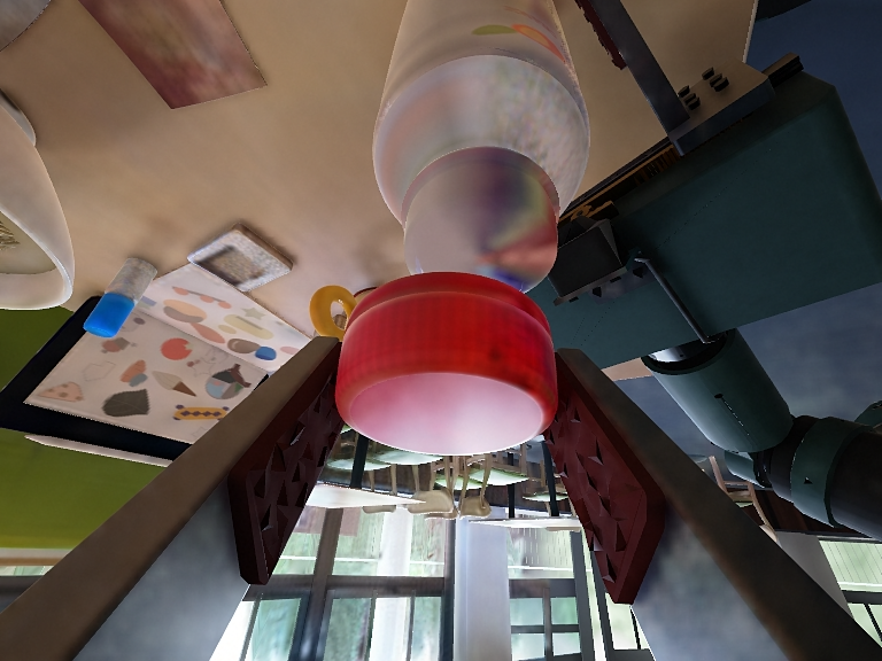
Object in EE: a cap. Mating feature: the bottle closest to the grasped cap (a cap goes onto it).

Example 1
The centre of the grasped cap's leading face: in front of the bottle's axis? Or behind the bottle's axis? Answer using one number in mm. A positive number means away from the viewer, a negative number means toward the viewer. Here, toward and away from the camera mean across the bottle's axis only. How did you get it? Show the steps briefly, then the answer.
Leading end at (447,343), bottle at (479,259)
Gap along the axis ≈ 22.2 mm
Pushed straight on, it lands at (451,264)
Its miss has a component of 4.6 px away from the viewer
Scale that way ≈ 2.91 px/mm
Offset = 4.6 / 2.91 = 1.6 mm
Answer: +1.6
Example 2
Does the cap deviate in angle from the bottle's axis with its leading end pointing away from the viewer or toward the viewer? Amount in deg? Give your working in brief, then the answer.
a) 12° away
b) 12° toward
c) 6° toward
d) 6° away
If it were straight, the cap would be seen about 60° from end-on
It's seen about 54° from end-on
Its tail end leans 60 - 54 = 6° toward the viewer, so its leading end points away from the viewer
Answer: d
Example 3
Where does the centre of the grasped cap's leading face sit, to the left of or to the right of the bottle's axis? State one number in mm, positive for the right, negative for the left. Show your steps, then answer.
Leading end at (447,343), bottle at (479,259)
Gap along the axis ≈ 22.2 mm
Pushed straight on, it lands at (451,264)
Its miss has a component of 28.1 px to the left
Scale that way ≈ 4.18 px/mm
Offset = 28.1 / 4.18 = 6.7 mm
Answer: -6.7
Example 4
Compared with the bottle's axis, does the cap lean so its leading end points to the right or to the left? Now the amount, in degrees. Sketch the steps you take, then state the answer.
Leading end at (447,343)
10 mm back along its center line: (446,386)
If it were straight, that would be at (445,388)
The difference has a component of 0.7 px to the right
At about 5.2 px/mm, that's 0.7 / 5.2 = 0.1 mm
Its tail end leans asin(0.1 / 10) = 1° that way, so its leading end points to the left
Answer: Left, 1°
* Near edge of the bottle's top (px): (483,194)
